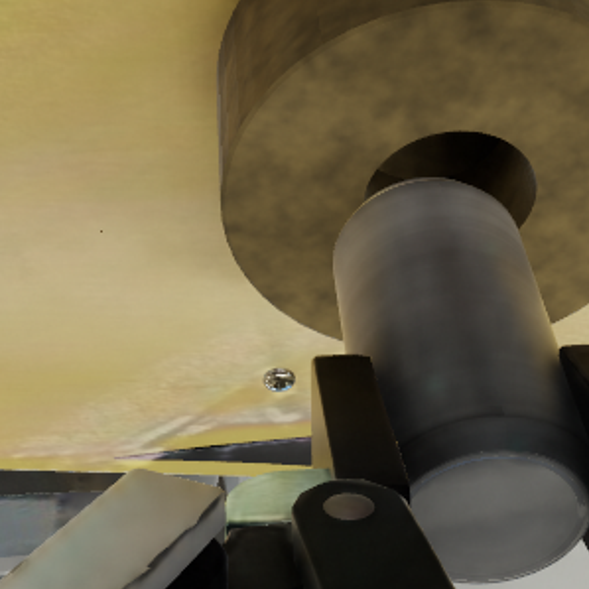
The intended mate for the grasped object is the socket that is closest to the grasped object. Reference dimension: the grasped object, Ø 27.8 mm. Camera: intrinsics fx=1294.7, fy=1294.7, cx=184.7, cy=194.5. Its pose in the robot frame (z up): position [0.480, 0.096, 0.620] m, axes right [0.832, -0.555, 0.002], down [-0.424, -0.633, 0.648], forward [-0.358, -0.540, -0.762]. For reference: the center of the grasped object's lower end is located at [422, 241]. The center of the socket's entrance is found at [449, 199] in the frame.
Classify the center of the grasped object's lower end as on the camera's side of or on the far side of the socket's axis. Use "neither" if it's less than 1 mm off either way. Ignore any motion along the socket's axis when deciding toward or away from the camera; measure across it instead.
camera's side
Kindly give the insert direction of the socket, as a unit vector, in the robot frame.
[0.00, 0.00, -1.00]
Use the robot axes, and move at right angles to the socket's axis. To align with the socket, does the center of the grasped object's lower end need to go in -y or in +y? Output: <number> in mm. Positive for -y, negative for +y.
12
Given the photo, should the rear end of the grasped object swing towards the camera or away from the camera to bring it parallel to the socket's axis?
away
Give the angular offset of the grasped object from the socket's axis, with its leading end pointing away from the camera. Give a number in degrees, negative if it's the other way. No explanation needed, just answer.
5
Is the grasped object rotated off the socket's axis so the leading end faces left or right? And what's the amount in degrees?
left, 1°
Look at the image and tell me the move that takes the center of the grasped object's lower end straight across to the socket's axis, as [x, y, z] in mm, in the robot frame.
[2.3, -11.8, 0.0]
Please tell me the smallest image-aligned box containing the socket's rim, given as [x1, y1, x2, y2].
[363, 131, 536, 261]
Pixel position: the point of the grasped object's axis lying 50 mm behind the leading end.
[484, 495]
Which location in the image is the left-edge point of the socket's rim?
[365, 217]
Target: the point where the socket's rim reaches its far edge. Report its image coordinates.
[462, 259]
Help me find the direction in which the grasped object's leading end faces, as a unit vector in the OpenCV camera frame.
[0.00, -0.58, 0.81]
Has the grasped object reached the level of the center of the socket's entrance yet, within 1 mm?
no
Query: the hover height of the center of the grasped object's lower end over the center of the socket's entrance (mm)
20 mm
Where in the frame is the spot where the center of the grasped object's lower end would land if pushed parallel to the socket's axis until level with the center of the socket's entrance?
[405, 159]
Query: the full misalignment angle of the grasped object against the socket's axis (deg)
5°
